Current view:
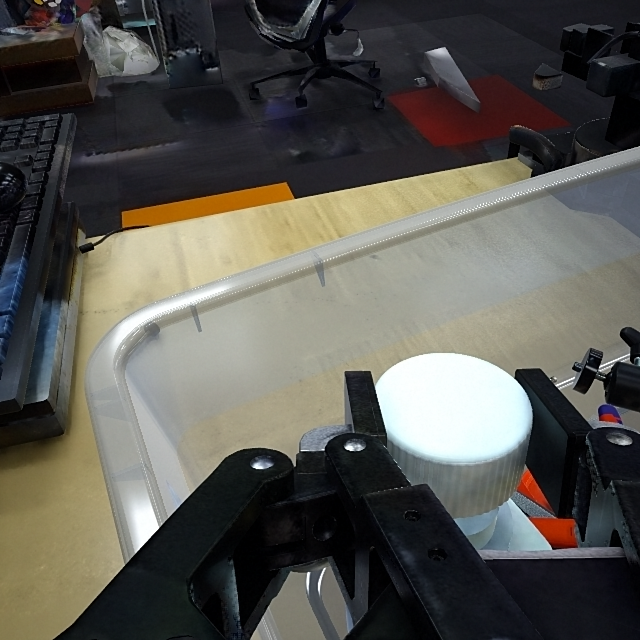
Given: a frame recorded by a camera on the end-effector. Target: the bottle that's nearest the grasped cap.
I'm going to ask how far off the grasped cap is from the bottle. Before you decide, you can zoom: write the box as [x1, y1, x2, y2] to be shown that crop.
[280, 360, 560, 640]
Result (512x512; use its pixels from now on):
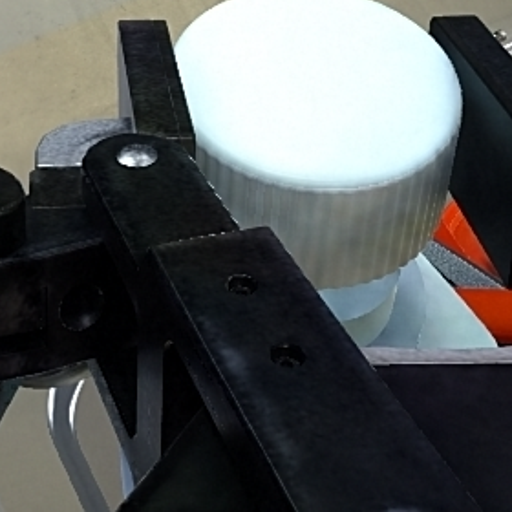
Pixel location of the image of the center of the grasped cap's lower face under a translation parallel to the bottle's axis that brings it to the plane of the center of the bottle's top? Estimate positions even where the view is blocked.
(291, 262)
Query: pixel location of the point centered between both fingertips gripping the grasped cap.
(289, 77)
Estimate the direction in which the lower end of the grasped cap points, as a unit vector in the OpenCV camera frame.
[0.05, 0.81, 0.59]
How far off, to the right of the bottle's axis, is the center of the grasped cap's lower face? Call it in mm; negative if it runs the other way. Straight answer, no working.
-3.2
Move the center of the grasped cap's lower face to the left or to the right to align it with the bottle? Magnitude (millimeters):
3.2 mm right
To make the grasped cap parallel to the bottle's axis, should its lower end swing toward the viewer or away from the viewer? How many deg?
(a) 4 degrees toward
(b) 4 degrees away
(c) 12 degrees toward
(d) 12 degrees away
b
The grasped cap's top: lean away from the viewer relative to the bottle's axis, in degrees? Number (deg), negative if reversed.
+4
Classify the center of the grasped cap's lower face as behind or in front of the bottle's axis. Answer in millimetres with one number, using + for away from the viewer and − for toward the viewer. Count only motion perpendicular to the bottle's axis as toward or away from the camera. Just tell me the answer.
-4.2
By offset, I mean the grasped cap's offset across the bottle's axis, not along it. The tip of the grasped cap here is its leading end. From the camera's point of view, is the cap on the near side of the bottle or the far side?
The near side.
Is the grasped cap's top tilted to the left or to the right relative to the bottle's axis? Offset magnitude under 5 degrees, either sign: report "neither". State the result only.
neither
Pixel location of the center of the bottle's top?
(313, 244)
